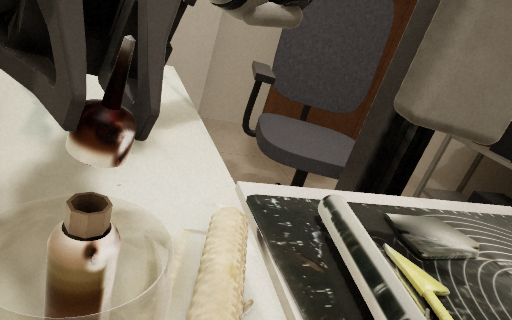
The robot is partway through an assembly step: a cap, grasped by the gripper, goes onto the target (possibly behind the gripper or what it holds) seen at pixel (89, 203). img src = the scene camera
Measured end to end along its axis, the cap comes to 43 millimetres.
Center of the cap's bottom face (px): (97, 153)
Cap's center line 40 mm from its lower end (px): (128, 45)
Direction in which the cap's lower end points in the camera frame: [-0.41, 0.83, 0.38]
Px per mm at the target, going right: 2.9
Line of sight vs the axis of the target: 55.5°
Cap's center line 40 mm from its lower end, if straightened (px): (111, 39)
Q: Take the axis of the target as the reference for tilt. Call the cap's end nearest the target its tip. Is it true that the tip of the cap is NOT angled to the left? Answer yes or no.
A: no
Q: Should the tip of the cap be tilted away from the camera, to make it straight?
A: No
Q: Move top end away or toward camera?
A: away
